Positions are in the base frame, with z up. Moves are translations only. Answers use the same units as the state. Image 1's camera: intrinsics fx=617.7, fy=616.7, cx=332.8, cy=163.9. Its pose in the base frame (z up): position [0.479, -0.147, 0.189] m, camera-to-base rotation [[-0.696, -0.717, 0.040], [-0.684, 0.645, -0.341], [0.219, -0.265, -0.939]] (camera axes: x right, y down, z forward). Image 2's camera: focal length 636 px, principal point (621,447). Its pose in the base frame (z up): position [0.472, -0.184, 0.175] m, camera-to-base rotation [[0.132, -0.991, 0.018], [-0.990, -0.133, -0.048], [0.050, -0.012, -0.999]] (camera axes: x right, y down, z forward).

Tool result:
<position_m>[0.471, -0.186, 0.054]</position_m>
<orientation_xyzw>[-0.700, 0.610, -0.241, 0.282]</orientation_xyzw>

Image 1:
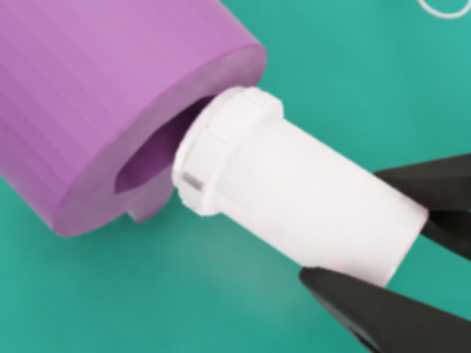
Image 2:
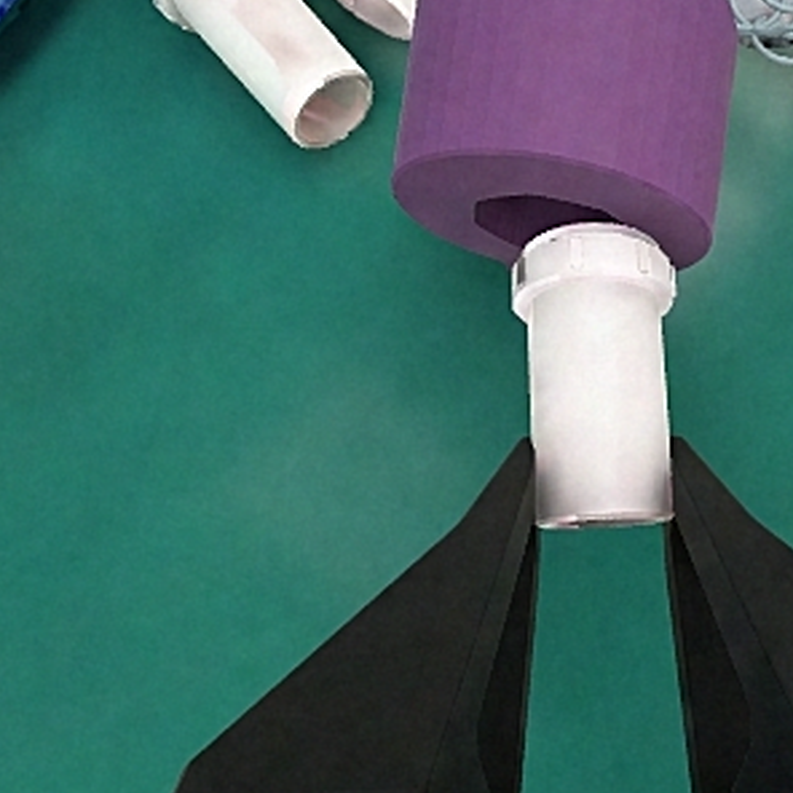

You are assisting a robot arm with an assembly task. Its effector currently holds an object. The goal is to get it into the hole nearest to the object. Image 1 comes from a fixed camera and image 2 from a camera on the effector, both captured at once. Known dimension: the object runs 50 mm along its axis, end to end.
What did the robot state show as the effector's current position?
[0.471, -0.186, 0.054]
